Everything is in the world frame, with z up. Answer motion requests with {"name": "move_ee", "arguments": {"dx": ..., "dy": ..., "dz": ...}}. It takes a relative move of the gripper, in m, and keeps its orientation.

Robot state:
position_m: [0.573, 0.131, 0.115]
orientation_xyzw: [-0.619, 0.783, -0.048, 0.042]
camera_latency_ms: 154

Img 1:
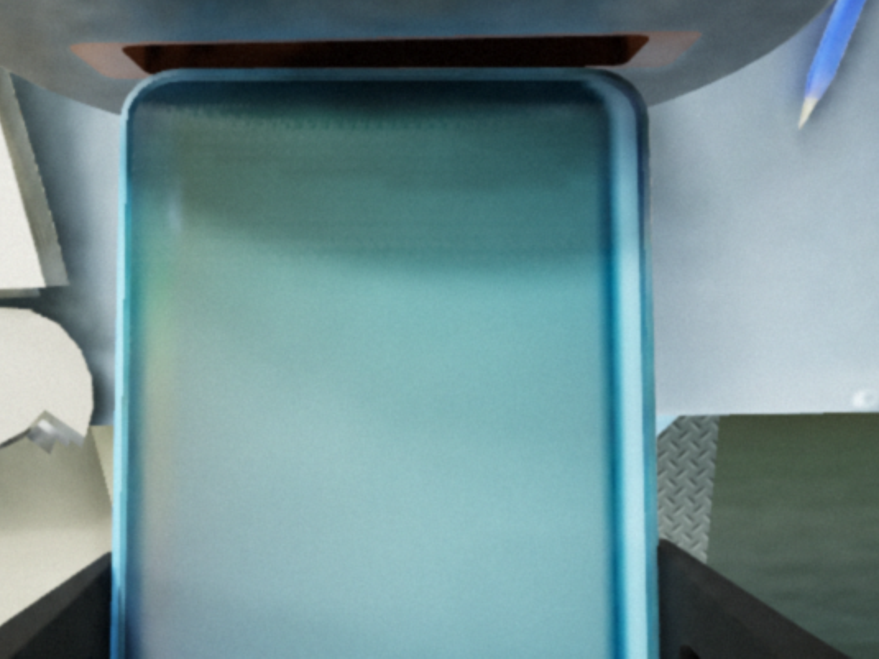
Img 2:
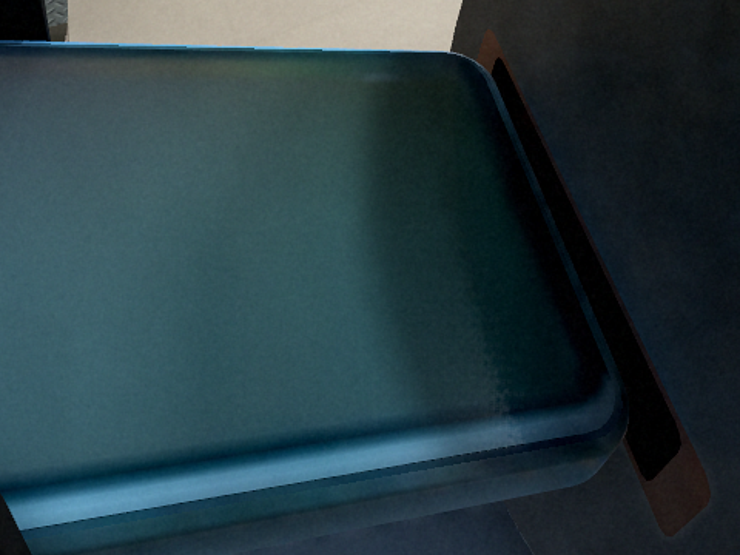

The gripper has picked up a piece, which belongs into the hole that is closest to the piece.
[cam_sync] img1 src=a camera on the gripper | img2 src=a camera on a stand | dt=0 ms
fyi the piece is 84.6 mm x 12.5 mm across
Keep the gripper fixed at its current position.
{"name": "move_ee", "arguments": {"dx": 0.000, "dy": 0.000, "dz": 0.000}}
